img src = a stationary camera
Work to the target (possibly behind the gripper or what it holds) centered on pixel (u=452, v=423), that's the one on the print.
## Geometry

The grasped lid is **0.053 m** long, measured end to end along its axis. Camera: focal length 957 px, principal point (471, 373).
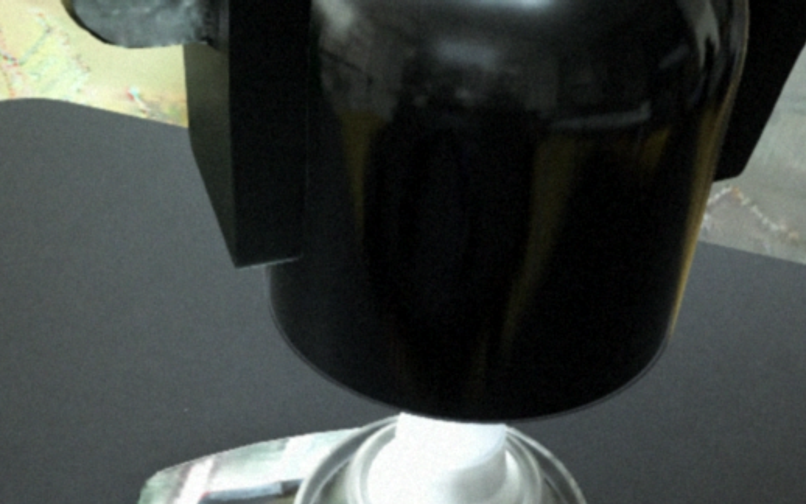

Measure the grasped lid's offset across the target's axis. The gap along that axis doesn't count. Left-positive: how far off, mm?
-1 mm

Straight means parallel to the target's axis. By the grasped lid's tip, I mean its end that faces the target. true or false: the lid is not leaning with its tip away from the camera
true

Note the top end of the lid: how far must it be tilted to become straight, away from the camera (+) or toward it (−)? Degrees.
-2°

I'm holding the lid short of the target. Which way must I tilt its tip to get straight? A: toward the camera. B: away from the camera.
B
